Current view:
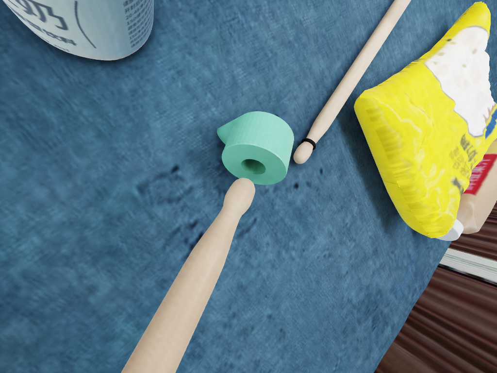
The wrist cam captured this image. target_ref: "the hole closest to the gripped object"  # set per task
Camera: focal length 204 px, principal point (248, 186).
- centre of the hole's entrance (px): (253, 167)
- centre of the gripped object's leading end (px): (247, 181)
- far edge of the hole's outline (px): (251, 173)
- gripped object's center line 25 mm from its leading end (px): (227, 220)
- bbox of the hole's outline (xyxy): [241, 159, 265, 174]
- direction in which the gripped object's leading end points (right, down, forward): [0.37, -0.73, 0.58]
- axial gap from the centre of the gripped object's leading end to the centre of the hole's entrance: 11 mm
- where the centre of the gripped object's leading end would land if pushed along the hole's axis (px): (252, 165)
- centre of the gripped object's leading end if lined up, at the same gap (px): (248, 183)

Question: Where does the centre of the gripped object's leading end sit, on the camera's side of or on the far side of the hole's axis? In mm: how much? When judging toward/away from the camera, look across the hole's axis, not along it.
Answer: 2 mm to the camera's side

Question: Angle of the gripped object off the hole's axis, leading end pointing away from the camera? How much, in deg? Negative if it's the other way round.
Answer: 8.0

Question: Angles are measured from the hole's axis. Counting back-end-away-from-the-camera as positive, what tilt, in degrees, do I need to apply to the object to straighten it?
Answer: 8.0 degrees
